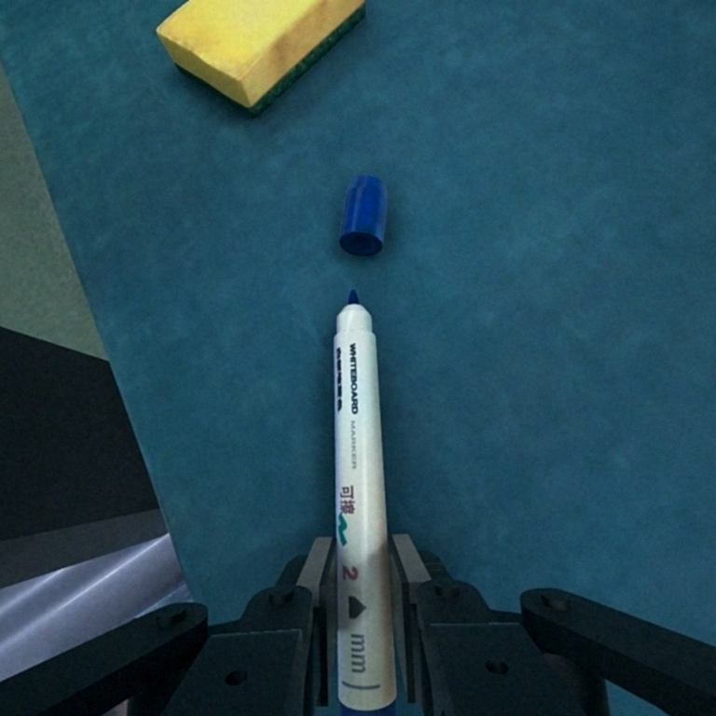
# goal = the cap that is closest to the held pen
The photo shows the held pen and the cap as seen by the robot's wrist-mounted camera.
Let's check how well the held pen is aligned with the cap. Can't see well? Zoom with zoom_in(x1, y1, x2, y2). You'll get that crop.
zoom_in(270, 190, 470, 390)
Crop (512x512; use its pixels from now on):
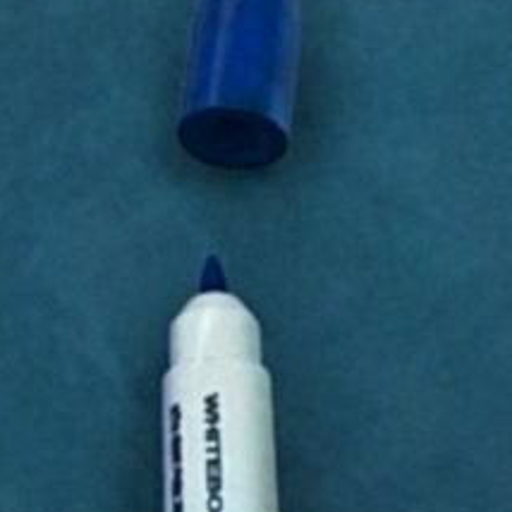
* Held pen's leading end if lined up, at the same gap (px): [215, 281]
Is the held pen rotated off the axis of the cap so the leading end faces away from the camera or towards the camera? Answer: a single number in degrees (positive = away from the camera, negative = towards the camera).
8
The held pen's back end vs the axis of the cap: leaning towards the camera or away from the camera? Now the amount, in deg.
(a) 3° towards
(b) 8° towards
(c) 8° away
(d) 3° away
b
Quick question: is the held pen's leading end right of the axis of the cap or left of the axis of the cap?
Left
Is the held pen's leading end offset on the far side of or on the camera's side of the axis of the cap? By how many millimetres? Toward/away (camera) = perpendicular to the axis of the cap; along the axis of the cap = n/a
Camera's side, 8 mm
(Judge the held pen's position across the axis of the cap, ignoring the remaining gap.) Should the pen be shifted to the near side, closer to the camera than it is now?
No
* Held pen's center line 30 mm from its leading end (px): [218, 443]
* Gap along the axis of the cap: 26 mm
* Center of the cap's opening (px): [232, 141]
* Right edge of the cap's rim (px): [272, 146]
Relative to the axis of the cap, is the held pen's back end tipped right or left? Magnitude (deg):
Right, 8°
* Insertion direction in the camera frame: [0.11, -0.96, 0.24]
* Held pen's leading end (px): [212, 259]
